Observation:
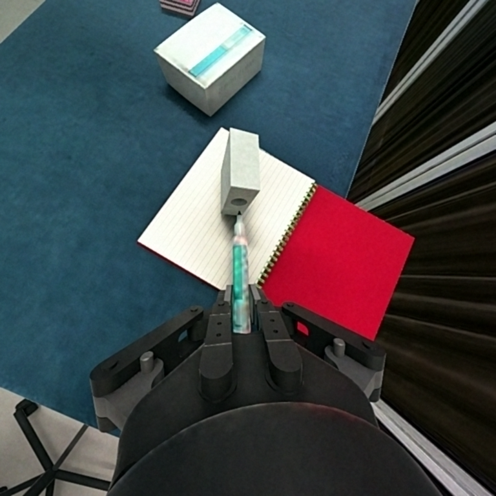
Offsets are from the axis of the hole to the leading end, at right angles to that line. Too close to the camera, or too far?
Too far.

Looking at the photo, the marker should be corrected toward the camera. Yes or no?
Yes

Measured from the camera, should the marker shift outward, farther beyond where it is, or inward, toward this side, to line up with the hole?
Inward

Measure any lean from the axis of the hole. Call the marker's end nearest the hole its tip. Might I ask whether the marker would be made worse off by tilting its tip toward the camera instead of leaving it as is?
No
